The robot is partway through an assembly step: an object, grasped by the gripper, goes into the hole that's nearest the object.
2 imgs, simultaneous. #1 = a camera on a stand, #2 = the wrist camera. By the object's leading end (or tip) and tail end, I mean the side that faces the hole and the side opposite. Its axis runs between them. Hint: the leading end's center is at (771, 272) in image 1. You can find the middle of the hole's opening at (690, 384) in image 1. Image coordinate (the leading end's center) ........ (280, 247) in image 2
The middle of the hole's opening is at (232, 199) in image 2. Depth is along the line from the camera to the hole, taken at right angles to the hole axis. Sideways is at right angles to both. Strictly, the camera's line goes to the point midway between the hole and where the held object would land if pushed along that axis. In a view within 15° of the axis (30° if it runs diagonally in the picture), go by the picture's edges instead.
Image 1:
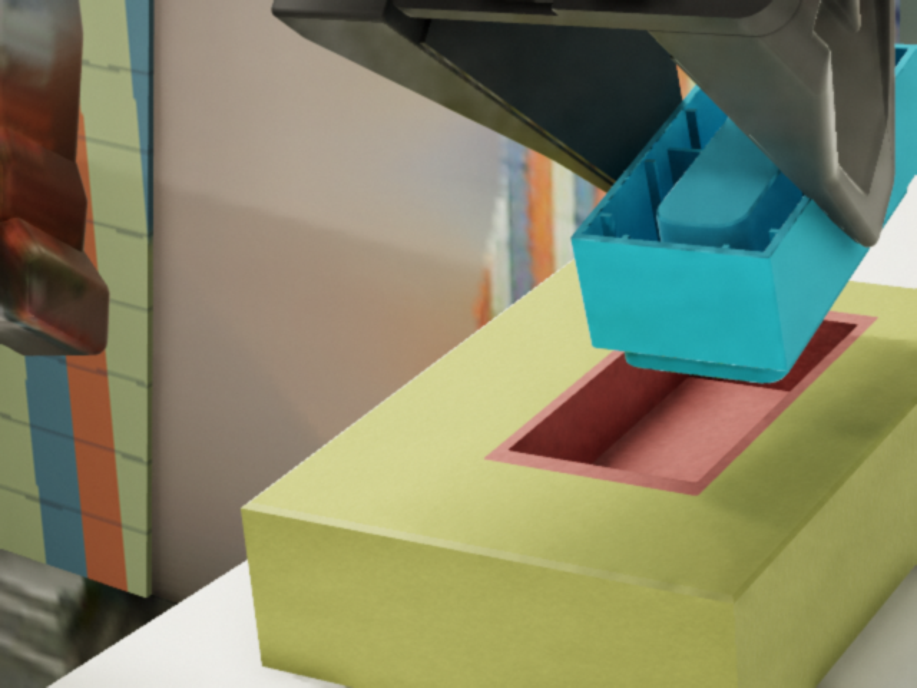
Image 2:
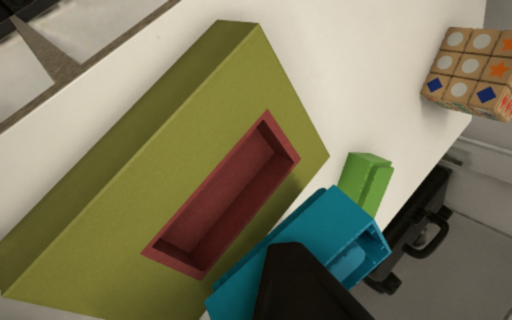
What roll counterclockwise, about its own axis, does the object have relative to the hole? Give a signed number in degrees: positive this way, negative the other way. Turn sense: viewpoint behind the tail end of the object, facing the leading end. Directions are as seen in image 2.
1

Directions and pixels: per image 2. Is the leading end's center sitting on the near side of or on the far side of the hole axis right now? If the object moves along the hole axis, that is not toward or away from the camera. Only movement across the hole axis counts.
Far side

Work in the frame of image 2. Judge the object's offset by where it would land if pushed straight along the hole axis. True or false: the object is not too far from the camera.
False

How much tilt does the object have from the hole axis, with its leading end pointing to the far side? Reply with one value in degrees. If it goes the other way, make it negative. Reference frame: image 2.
1

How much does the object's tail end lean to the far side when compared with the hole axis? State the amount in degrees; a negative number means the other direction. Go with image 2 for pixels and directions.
-1

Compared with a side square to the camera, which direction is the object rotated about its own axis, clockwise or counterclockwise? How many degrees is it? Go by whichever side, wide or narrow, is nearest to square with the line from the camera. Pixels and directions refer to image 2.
Counterclockwise, 9°
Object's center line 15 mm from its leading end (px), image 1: (758, 190)
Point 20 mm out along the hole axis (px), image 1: (683, 271)
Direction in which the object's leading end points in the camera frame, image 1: [0.19, 0.83, 0.53]
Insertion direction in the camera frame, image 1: [0.09, 0.92, 0.39]
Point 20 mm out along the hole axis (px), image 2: (261, 224)
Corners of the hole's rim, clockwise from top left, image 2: (263, 118), (294, 163), (203, 272), (151, 246)
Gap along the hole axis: 22.6 mm
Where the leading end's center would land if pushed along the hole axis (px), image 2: (247, 219)
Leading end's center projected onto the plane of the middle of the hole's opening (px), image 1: (776, 403)
